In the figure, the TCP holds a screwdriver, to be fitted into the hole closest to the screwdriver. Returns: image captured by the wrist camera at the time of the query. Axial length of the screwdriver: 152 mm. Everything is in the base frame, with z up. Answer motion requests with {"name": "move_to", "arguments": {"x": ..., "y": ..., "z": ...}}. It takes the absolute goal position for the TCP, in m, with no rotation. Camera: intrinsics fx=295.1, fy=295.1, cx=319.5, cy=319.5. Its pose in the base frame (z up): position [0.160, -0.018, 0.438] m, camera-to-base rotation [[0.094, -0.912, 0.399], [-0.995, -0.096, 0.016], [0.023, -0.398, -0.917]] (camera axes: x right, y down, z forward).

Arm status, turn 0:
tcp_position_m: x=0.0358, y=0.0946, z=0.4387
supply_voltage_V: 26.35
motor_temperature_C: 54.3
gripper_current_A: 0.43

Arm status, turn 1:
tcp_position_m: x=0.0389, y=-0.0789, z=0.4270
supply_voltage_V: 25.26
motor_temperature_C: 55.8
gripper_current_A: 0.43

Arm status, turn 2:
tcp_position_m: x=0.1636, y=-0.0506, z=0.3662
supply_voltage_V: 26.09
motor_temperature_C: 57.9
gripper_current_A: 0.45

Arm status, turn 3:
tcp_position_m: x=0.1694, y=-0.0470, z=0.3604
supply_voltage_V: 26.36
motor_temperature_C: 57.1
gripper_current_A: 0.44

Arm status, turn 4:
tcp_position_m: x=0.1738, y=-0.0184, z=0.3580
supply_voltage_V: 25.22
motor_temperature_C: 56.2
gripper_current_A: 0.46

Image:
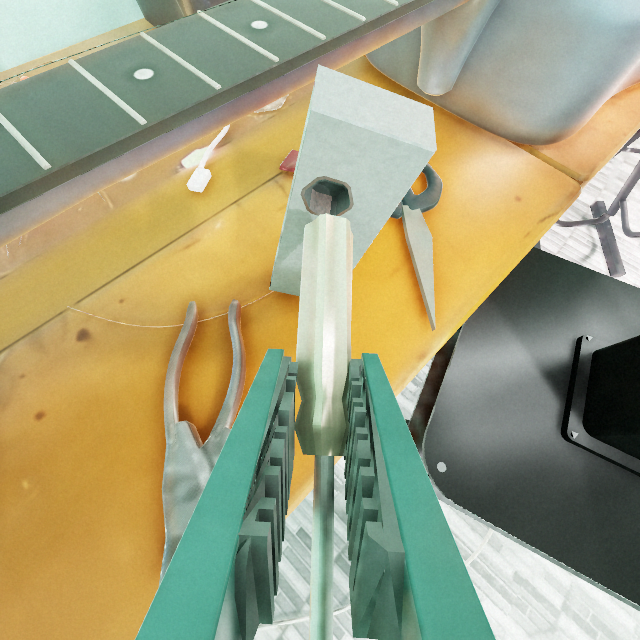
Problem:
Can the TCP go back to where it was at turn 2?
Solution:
{"name": "move_to", "arguments": {"x": 0.1636, "y": -0.0506, "z": 0.3662}}
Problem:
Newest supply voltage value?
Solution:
25.22 V
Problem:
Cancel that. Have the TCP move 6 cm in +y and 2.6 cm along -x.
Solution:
{"name": "move_to", "arguments": {"x": 0.1478, "y": 0.0416, "z": 0.3580}}
